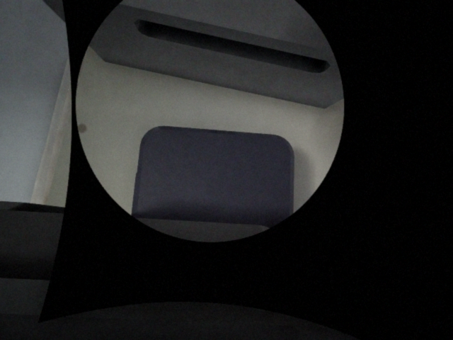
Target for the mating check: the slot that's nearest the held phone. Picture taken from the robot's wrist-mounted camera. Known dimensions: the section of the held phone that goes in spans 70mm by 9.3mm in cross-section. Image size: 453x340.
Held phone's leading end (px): (219, 131)
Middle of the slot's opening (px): (233, 48)
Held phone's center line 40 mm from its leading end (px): (213, 218)
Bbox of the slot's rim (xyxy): [131, 17, 334, 74]
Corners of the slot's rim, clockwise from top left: (131, 17), (334, 62), (320, 74), (140, 35)
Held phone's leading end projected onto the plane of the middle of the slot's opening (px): (231, 70)
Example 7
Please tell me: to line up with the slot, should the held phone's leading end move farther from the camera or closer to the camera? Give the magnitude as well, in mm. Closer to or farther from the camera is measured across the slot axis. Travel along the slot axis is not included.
Closer, 25.1 mm
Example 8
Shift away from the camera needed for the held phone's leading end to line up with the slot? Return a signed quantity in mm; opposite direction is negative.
-25.1
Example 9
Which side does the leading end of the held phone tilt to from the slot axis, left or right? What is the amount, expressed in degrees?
Left, 8 deg
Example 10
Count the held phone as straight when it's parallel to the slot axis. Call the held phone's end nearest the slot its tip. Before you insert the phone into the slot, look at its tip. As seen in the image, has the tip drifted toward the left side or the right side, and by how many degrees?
The left side, 8 degrees
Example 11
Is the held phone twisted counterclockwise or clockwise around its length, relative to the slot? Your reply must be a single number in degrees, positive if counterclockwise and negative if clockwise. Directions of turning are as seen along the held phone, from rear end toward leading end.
0
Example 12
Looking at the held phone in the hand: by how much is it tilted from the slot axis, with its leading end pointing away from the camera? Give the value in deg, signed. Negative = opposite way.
+10
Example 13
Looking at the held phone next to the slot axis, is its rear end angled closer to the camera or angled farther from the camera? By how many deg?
Closer, 10 deg
